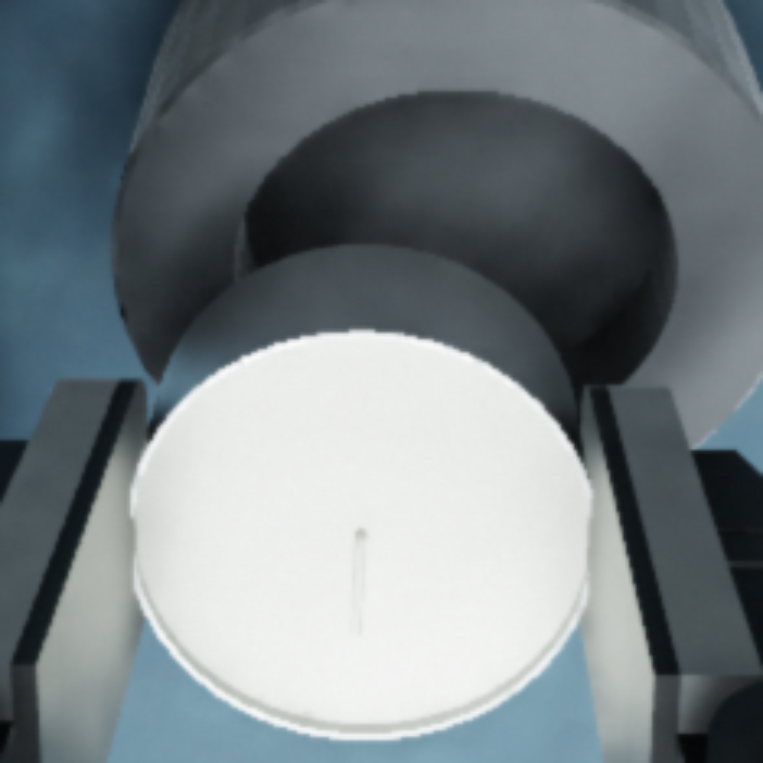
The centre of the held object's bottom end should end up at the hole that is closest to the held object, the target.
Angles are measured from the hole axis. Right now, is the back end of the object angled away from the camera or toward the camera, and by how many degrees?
Toward the camera, 10.8 degrees
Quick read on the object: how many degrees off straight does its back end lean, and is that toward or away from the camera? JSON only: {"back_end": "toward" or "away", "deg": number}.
{"back_end": "toward", "deg": 10.8}
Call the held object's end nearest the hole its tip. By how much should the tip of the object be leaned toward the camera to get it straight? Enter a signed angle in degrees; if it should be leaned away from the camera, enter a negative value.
10.8°
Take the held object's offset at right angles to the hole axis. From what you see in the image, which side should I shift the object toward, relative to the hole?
The right
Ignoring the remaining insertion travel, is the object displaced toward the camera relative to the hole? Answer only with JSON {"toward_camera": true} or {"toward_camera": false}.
{"toward_camera": false}
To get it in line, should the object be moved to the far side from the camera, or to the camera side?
To the camera side, 13 mm.
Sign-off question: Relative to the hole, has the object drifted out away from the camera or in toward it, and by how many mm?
Out away from the camera, 13 mm
